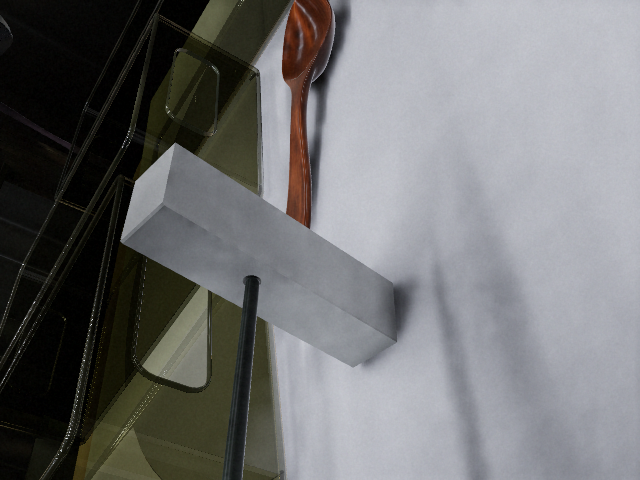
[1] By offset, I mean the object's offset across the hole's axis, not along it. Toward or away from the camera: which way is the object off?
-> Toward the camera
